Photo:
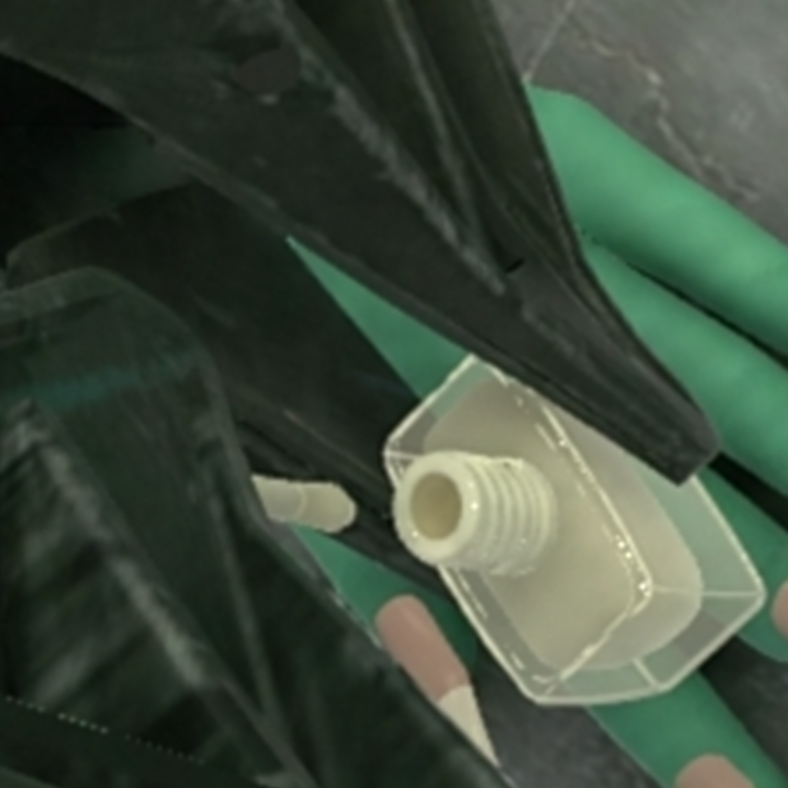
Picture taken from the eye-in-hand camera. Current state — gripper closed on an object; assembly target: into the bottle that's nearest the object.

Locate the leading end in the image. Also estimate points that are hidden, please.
[347, 510]
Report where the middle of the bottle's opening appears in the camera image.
[434, 506]
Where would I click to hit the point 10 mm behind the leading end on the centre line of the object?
[288, 501]
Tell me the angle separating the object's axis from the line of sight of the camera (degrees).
35
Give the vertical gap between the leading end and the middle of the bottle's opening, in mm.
10.5
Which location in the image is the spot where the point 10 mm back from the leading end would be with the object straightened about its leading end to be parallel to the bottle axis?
[286, 499]
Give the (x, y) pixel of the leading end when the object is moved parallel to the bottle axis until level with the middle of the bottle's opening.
[406, 521]
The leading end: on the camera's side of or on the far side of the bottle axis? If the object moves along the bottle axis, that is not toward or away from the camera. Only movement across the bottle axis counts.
far side
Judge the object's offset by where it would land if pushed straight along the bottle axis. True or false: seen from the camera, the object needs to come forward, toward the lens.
True
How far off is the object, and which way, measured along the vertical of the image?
2.0 mm toward the bottom
